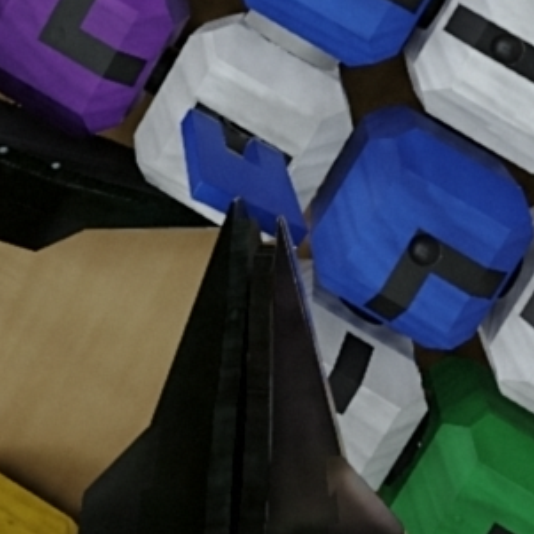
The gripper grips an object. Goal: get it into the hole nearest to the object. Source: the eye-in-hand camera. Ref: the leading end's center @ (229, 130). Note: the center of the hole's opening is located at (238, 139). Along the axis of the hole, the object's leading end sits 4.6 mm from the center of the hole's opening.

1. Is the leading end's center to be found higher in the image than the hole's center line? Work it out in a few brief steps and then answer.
Leading end at (229, 130), hole at (238, 139)
Gap along the axis ≈ 4.6 mm
Pushed straight in, it lands at (232, 123)
Its miss has a component of 16.3 px toward the top of the picture
Scale that way ≈ 6.56 px/mm
Offset = 16.3 / 6.56 = 2.5 mm
So: Yes
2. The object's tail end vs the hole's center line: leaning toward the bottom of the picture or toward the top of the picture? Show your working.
Leading end at (229, 130)
20 mm back along its center line: (248, 205)
If it were straight, that would be at (214, 165)
The difference has a component of 42.2 px toward the bottom of the picture
At about 7.88 px/mm, that's 42.2 / 7.88 = 5.4 mm
Its tail end leans asin(5.4 / 20) = 16° that way, so its leading end points toward the top of the picture
So: Down
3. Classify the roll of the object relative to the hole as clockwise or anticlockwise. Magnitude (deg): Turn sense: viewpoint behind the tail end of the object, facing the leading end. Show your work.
Across its leading end, its midline runs from (185, 108) to (272, 151)
Matched to the hole, that would run from (184, 109) to (273, 150)
So it's rolled about 1° clockwise
So: 1° clockwise
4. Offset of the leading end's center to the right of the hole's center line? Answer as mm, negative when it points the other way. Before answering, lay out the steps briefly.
Leading end at (229, 130), hole at (238, 139)
Gap along the axis ≈ 4.6 mm
Pushed straight in, it lands at (232, 123)
Its miss has a component of 6.3 px to the left
Scale that way ≈ 6.59 px/mm
Offset = 6.3 / 6.59 = 1.0 mm
So: -1.0
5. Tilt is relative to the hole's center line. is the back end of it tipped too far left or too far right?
right
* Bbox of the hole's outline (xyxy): [184, 100, 293, 179]
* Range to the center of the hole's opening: 14.4 cm
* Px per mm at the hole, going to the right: 6.6
